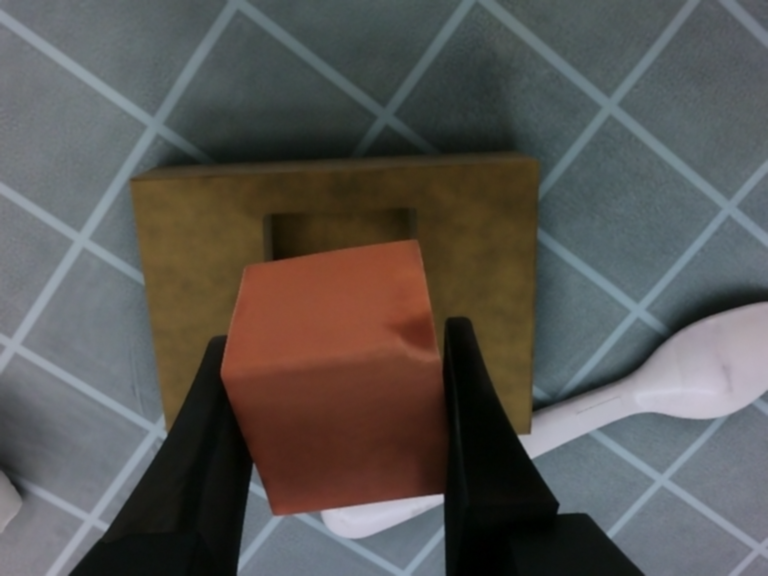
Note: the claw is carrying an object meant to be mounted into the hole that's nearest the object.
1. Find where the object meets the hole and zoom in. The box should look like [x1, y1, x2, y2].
[170, 120, 610, 560]
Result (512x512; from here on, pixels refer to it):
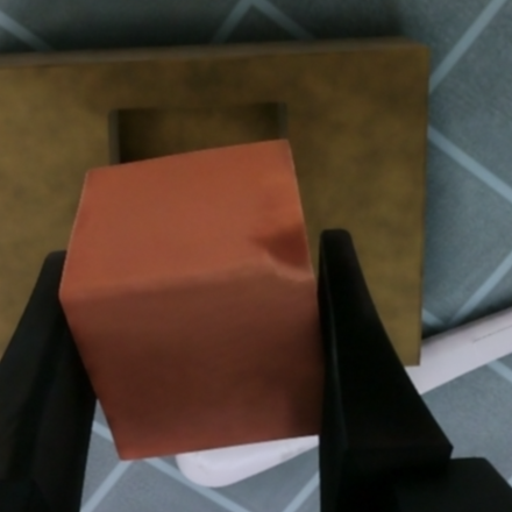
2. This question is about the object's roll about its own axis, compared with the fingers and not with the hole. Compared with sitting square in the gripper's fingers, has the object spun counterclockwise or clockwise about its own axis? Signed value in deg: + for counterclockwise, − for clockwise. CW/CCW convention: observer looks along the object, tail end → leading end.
7
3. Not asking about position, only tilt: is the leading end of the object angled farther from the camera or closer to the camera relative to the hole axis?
closer
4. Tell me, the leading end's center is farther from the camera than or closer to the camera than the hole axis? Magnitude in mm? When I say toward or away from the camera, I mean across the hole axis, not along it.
farther, 0.2 mm
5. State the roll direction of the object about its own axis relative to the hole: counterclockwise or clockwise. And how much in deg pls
counterclockwise, 7°
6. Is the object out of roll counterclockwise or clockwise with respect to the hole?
counterclockwise
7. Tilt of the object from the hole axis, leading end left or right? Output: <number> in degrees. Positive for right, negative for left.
0
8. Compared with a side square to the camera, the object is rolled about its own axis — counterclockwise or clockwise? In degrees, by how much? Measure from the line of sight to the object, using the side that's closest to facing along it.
counterclockwise, 10°
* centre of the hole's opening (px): [200, 191]
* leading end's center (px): [201, 234]
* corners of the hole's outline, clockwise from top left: [102, 109], [287, 100], [291, 267], [117, 277]
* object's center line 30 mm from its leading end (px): [200, 348]
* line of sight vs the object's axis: 35°
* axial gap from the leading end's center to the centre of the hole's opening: 26.6 mm
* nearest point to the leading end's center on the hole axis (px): [200, 233]
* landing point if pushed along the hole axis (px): [200, 192]
